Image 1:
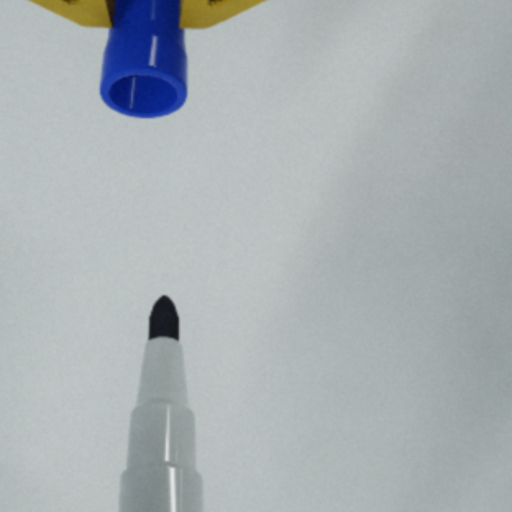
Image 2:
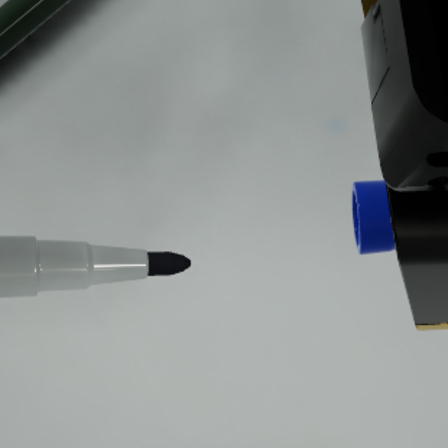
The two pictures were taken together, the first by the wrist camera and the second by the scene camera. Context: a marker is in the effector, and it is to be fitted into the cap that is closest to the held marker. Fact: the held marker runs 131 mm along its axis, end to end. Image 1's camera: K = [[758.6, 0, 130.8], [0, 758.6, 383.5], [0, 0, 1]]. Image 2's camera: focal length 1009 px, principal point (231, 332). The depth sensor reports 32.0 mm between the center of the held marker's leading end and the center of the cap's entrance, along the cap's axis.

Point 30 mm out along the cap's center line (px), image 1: (132, 277)
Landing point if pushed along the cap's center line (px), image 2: (357, 247)
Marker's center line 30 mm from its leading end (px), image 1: (160, 484)
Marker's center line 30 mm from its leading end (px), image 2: (31, 266)
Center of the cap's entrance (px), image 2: (355, 218)
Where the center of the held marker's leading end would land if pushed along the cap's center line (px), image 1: (173, 105)
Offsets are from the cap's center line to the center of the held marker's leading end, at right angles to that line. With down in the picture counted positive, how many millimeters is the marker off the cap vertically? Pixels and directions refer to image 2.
5.4 mm
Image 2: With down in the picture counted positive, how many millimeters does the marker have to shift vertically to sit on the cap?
-5.4 mm
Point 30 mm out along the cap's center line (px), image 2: (198, 233)
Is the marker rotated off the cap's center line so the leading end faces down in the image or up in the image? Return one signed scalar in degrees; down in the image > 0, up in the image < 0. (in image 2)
4
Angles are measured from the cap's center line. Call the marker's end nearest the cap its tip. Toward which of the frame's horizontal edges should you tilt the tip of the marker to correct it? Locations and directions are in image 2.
Toward the top edge
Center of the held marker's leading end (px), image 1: (164, 296)
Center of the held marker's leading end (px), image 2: (190, 263)
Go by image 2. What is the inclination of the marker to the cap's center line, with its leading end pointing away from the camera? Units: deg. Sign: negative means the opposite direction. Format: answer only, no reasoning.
15
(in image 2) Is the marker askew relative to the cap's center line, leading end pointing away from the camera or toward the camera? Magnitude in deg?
Away, 15°
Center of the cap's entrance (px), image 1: (143, 95)
